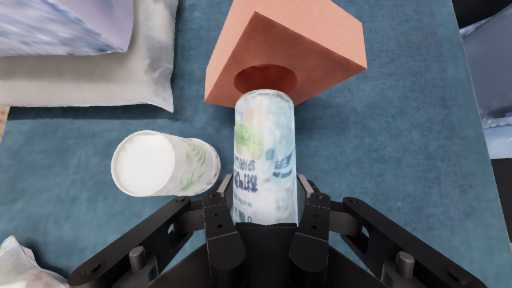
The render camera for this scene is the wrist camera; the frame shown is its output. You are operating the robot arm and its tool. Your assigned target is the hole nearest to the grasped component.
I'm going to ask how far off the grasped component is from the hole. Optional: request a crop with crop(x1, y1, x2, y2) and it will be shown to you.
crop(130, 40, 370, 280)
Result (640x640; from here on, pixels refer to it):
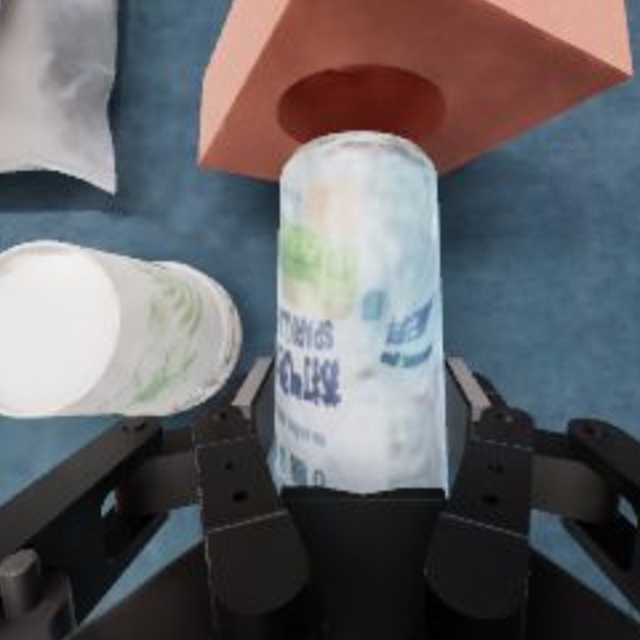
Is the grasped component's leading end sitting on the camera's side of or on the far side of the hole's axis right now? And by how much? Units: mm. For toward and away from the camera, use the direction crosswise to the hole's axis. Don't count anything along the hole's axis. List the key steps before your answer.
Leading end at (358, 163), hole at (360, 118)
Gap along the axis ≈ 12.6 mm
Pushed straight in, it lands at (357, 130)
Its miss has a component of 12.4 px away from the camera
Scale that way ≈ 1.43 px/mm
Offset = 12.4 / 1.43 = 8.7 mm
=> 8.7 mm to the far side
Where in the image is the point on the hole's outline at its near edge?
(360, 64)
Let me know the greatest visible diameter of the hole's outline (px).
171
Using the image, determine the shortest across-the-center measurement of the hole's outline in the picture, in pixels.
90
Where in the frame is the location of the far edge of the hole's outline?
(360, 155)
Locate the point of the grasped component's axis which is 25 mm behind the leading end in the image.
(358, 230)
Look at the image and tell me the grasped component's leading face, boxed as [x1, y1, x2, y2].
[290, 129, 427, 187]
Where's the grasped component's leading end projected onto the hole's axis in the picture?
(360, 152)
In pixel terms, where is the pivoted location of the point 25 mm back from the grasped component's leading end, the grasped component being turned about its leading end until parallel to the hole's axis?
(358, 230)
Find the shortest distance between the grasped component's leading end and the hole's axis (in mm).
8.7
